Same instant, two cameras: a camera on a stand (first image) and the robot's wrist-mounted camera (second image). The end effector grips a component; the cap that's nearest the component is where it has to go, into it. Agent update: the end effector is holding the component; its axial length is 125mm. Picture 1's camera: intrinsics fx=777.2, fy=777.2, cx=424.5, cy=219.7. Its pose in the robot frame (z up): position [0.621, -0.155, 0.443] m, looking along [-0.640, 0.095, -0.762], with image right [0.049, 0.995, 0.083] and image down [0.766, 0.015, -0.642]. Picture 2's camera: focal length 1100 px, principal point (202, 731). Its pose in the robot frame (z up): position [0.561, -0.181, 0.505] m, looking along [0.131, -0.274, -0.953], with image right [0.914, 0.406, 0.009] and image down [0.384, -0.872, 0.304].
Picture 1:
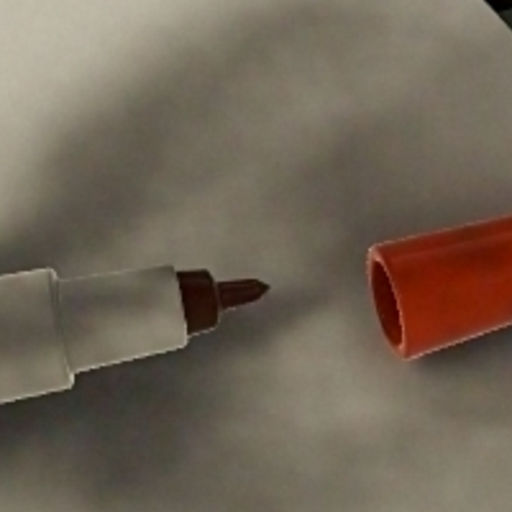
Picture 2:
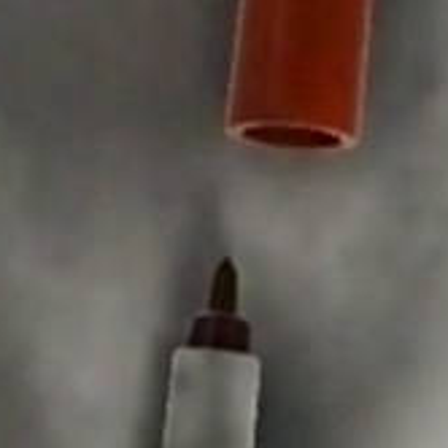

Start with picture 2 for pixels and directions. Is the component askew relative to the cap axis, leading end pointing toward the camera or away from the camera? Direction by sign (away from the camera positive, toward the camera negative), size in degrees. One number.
5.5
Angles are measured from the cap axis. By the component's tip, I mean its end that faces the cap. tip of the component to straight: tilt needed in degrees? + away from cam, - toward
-5.5°
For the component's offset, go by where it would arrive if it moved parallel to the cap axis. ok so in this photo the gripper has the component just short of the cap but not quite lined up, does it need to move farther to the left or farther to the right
farther to the right
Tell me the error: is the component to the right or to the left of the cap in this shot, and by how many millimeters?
To the left, 6.5 millimeters
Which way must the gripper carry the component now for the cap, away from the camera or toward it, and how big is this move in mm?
Away from the camera, 1.8 mm.
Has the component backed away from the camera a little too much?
No
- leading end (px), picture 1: (272, 286)
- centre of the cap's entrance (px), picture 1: (385, 303)
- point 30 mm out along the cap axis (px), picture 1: (162, 366)
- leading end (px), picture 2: (227, 254)
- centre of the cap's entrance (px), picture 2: (291, 137)
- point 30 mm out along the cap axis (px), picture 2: (264, 391)
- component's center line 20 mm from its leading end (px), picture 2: (210, 419)
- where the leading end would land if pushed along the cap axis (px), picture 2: (239, 129)
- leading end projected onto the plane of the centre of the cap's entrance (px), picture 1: (370, 260)
